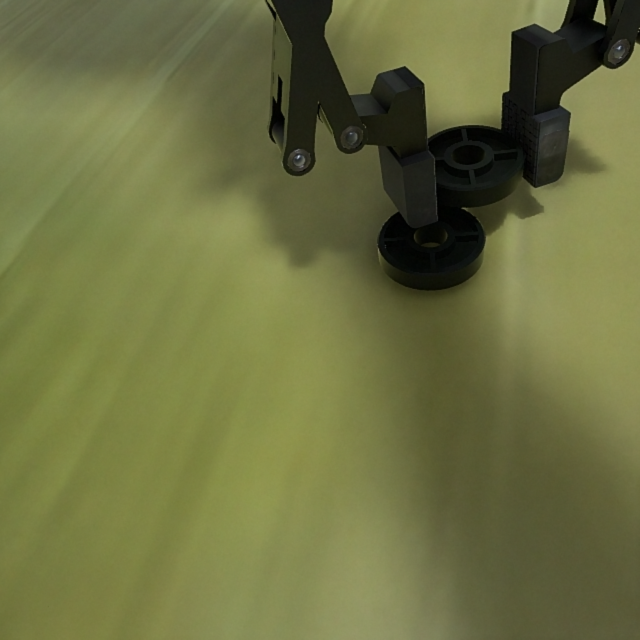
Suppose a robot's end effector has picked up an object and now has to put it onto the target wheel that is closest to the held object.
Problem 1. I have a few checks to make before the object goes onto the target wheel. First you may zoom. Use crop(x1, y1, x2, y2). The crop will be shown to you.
crop(290, 60, 550, 320)
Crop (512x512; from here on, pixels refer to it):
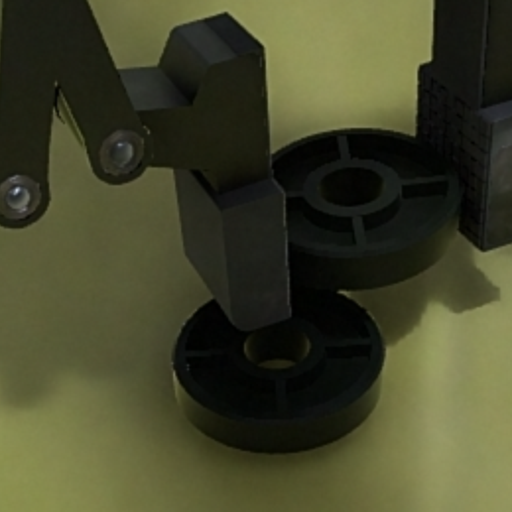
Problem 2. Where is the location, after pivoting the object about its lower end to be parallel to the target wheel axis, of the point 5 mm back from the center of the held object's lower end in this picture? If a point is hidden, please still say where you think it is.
(351, 193)
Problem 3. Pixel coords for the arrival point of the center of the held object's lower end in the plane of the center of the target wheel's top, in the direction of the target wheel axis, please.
(347, 262)
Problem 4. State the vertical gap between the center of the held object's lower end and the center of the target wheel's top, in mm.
6
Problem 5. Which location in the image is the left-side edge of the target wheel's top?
(171, 347)
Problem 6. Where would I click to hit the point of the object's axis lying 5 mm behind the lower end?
(351, 194)
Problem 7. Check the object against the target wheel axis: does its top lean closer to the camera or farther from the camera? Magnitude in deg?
1° closer
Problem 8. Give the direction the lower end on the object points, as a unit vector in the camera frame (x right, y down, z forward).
[0.17, 0.62, 0.76]
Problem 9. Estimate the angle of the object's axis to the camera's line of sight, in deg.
53
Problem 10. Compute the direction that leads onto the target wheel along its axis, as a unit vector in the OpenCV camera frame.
[0.15, 0.63, 0.76]
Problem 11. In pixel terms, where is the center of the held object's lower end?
(349, 226)
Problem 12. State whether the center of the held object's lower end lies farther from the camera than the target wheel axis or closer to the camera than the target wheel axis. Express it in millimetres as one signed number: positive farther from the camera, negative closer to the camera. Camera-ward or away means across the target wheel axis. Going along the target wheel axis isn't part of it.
17
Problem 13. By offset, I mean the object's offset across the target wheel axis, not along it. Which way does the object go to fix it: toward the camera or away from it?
Toward the camera, 17 mm.
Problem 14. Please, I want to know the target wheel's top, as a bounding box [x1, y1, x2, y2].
[171, 278, 386, 422]
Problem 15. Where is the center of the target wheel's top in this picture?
(276, 346)
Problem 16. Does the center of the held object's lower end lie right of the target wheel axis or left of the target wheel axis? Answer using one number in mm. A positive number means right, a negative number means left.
9
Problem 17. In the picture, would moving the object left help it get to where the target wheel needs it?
Yes
